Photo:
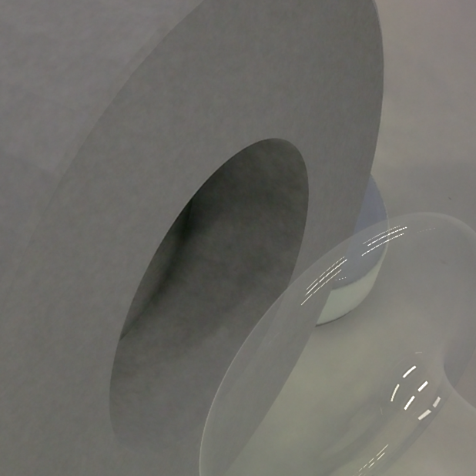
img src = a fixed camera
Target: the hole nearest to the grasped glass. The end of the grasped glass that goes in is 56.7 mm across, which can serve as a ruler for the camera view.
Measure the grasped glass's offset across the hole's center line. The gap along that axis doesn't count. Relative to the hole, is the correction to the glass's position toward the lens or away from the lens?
Away from the lens

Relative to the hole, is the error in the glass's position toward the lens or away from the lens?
Toward the lens

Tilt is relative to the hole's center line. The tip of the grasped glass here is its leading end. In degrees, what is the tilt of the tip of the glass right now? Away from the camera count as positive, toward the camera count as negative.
+14°

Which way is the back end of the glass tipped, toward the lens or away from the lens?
Toward the lens

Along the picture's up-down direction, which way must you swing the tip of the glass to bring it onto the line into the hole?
Downward

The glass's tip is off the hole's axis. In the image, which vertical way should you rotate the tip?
Down

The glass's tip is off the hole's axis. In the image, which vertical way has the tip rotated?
Up
